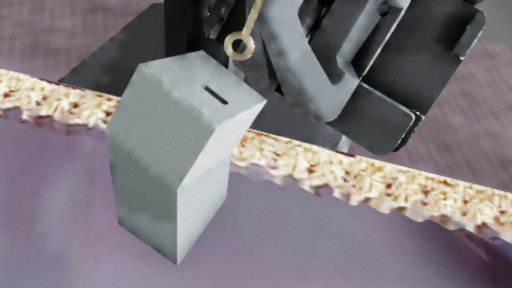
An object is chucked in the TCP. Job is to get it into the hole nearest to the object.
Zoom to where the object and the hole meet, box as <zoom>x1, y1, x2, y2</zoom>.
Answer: <zoom>160, 0, 340, 180</zoom>
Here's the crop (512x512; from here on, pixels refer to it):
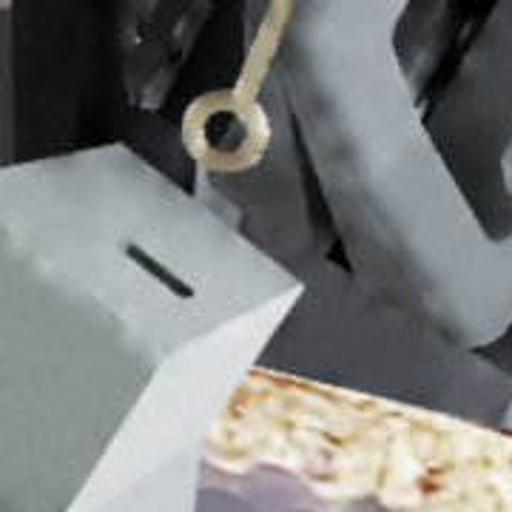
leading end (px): (207,168)
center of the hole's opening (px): (154,268)
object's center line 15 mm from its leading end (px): (271,32)
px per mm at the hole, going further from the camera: 3.7
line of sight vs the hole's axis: 67 degrees
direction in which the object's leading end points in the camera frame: [-0.42, 0.76, 0.50]
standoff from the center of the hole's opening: 13.8 mm
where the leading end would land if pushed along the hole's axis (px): (139,279)
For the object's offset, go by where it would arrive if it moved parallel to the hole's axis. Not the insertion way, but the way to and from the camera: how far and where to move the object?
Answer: 4.4 mm farther from the camera
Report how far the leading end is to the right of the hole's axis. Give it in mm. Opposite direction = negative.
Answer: -0.7
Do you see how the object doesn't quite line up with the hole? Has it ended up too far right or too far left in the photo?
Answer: It's ended up too far left.
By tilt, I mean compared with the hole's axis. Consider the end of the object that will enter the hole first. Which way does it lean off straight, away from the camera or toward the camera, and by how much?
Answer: Away from the camera, 5°
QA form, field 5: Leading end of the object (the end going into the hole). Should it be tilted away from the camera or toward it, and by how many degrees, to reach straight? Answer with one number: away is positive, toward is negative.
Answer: -5°
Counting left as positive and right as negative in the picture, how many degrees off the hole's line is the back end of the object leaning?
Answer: 6°
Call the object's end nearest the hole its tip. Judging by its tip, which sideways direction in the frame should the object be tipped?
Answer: Left
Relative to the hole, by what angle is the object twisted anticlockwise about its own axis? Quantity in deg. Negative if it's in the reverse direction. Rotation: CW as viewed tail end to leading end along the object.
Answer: 23
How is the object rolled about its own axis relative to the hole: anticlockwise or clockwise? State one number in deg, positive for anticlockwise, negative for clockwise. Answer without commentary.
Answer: 23
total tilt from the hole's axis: 8 degrees
